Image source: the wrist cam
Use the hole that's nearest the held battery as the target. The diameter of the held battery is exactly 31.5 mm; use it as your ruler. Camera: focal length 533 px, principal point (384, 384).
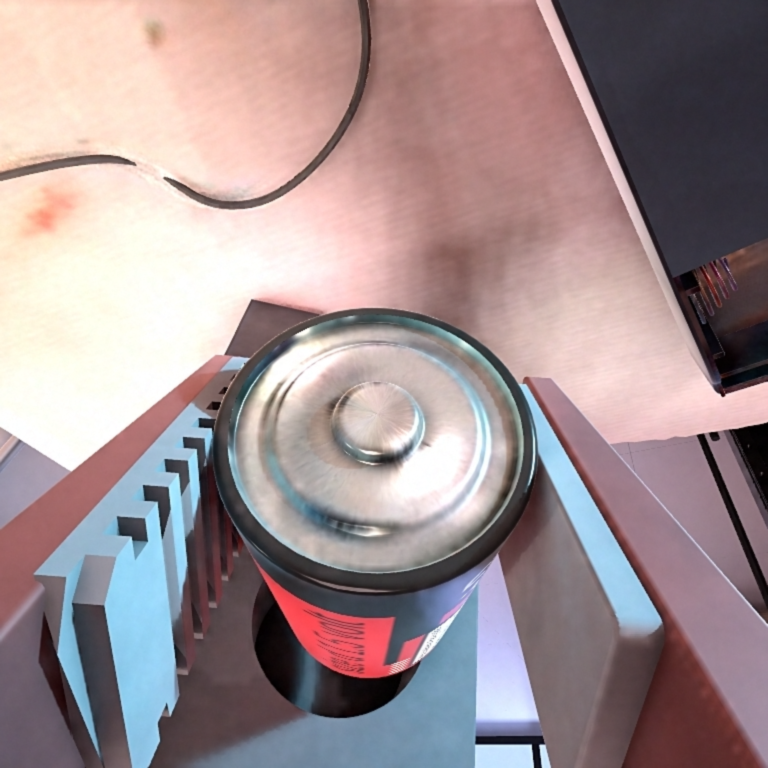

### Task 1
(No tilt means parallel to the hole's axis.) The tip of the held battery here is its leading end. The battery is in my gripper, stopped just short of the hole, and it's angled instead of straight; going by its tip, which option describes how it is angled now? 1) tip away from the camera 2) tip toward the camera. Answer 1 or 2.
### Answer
1
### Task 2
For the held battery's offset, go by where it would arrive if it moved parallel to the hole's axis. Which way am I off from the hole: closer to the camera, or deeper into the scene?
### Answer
Deeper into the scene.
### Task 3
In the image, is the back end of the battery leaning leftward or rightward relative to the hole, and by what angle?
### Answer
Leftward, 5°
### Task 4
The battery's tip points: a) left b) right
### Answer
b
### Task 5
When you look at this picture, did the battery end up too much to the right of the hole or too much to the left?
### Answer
right
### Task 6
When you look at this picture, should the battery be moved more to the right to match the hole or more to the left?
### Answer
left
